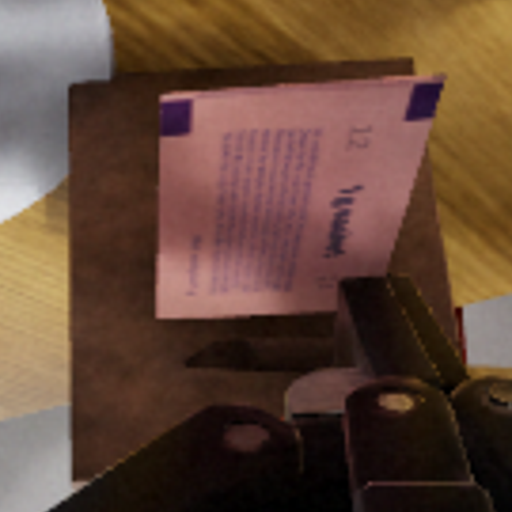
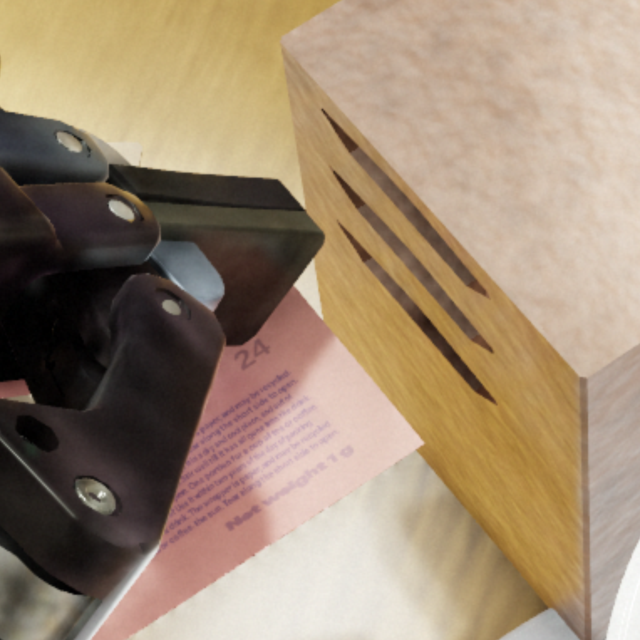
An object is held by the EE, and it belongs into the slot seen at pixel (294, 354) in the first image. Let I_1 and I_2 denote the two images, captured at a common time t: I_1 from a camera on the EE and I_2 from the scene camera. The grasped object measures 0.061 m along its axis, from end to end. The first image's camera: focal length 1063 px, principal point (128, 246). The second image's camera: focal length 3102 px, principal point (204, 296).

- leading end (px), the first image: (265, 314)
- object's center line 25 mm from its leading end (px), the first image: (278, 239)
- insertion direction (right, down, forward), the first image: [0.05, 0.41, 0.91]
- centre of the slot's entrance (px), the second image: (410, 260)
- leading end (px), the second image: (350, 352)
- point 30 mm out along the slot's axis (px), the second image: (230, 375)
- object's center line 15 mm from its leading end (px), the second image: (260, 413)
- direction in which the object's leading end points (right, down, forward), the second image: [0.82, -0.55, 0.14]
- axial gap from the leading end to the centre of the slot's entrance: 14 mm
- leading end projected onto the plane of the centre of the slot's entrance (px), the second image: (435, 297)
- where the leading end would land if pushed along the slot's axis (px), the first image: (260, 343)

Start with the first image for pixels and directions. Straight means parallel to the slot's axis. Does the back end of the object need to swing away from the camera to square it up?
No

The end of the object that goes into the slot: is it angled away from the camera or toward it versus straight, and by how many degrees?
Toward the camera, 5°

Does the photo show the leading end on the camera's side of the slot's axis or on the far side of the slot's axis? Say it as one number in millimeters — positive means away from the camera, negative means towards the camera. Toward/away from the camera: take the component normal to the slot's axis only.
1

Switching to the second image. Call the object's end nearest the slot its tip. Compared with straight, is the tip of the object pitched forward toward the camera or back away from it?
The tip is pitched forward toward the camera.
